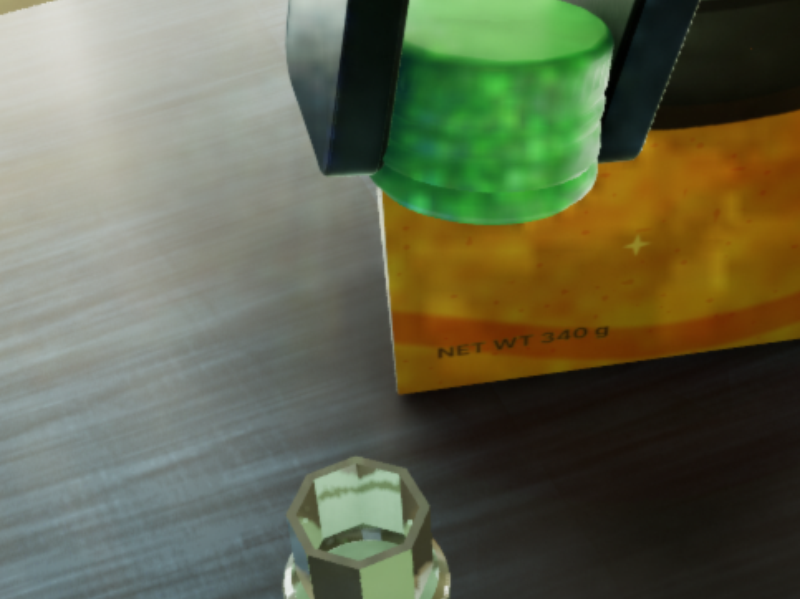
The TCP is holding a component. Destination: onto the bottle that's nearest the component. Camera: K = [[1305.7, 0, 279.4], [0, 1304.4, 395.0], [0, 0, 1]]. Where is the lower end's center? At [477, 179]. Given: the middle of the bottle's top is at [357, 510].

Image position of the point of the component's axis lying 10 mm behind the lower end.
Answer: [486, 95]
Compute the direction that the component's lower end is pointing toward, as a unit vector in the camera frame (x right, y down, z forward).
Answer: [0.00, 0.83, 0.56]
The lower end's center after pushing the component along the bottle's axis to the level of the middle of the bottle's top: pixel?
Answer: [480, 487]
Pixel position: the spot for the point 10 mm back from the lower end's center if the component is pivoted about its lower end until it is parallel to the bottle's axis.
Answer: [477, 105]
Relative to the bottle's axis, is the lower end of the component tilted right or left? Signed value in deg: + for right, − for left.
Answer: -6
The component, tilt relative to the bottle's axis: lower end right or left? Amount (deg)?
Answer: 6° left
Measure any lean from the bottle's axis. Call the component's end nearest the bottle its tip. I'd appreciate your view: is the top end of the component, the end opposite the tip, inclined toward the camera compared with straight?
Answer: No
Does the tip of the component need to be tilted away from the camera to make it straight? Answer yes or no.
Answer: yes
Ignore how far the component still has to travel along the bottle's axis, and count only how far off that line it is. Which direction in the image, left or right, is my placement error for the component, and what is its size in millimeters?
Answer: Right, 17.7 mm
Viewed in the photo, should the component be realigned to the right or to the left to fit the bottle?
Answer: Left
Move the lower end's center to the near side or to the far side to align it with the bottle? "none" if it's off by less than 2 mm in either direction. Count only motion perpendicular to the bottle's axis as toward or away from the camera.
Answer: Near side
